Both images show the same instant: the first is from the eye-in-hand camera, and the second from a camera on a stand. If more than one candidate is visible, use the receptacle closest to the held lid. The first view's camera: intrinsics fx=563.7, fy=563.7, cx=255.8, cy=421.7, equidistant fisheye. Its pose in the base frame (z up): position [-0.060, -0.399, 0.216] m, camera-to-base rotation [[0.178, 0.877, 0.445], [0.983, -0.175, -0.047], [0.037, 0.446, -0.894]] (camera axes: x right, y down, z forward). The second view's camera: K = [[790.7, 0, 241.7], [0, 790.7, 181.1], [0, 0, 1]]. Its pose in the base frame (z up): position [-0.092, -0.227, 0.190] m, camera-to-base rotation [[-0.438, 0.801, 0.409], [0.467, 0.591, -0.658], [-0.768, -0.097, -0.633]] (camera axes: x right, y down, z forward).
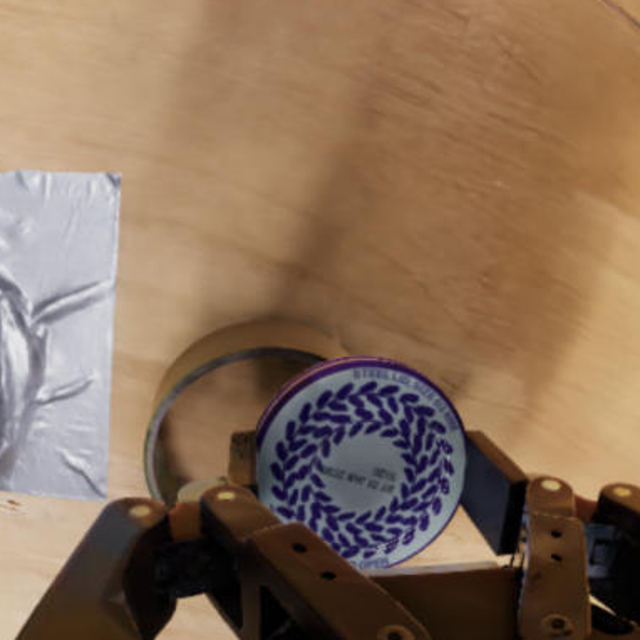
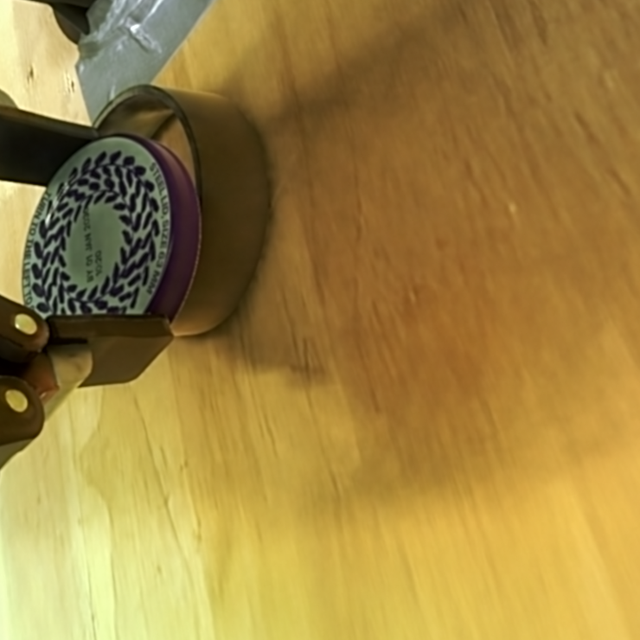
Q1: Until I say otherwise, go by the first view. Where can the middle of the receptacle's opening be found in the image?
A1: (267, 466)
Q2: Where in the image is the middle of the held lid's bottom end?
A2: (358, 465)
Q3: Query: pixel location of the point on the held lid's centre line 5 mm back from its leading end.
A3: (362, 470)
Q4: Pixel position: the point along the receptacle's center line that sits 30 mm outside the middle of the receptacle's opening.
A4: (272, 520)
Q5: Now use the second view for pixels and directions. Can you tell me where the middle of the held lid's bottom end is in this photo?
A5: (116, 251)
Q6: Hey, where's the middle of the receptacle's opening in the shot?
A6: (127, 211)
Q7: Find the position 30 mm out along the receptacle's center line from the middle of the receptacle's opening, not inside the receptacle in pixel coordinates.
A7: (41, 204)
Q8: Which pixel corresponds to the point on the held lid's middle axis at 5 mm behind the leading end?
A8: (102, 247)
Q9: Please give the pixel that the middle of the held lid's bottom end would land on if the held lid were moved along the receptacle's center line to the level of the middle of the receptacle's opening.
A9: (169, 253)
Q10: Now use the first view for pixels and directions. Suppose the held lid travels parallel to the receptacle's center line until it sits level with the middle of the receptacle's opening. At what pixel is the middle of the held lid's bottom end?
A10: (347, 436)
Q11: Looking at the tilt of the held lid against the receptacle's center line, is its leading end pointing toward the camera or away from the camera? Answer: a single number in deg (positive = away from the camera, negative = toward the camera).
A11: +12
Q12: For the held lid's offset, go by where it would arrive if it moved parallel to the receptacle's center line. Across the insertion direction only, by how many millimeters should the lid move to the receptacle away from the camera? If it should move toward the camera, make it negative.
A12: +4.1 mm
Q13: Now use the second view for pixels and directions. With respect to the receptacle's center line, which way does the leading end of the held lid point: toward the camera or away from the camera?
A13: Away
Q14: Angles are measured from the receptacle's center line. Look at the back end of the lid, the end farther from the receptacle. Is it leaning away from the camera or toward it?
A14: Toward it
